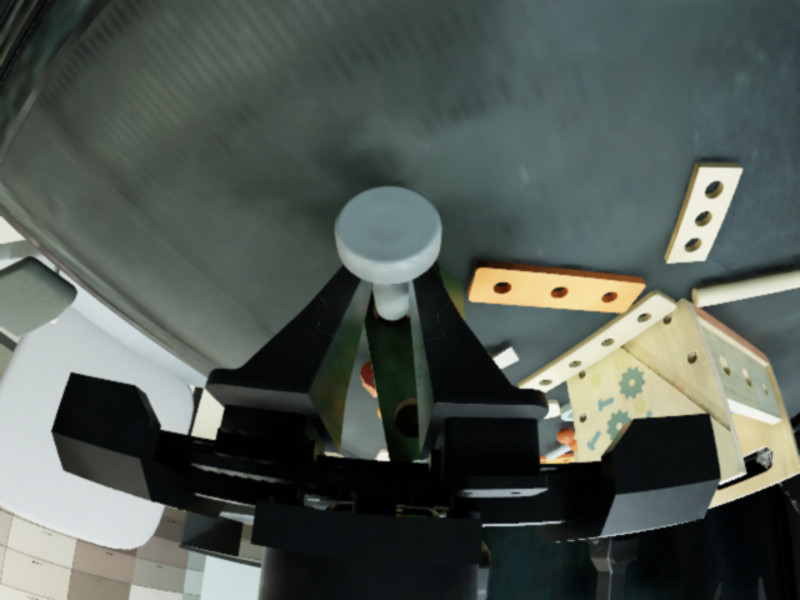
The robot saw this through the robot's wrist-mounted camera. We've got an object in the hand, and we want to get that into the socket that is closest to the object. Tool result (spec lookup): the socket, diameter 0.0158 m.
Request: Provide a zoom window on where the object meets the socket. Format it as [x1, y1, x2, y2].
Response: [340, 200, 470, 330]
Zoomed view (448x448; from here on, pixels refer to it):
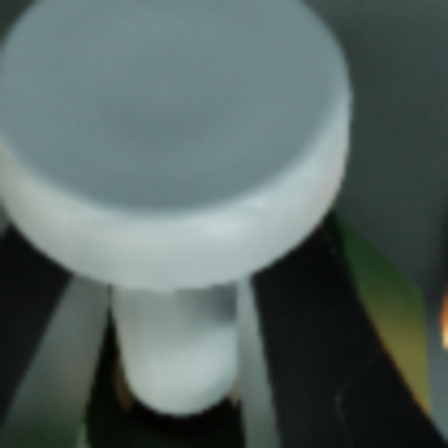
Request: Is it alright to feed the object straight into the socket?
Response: No. Tilt the object's back end 7° nearer to the camera, pivoting on its leading end. Then push it straight in.
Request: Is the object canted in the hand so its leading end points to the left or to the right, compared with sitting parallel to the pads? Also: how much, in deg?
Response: Right, 1°
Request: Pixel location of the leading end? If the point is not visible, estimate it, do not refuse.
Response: x=181, y=364
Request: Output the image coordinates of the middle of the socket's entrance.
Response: x=179, y=374
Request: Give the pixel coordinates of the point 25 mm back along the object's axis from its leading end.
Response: x=174, y=252
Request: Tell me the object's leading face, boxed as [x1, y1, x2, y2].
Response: [124, 314, 238, 416]
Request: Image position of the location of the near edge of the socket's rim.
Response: x=183, y=435
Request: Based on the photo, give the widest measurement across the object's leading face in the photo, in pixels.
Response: 115 px
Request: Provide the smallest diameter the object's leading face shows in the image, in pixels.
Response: 101 px
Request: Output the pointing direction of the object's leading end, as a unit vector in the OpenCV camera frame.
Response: [0.01, 0.48, 0.88]
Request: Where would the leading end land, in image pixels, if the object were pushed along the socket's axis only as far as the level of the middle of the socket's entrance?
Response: x=181, y=372
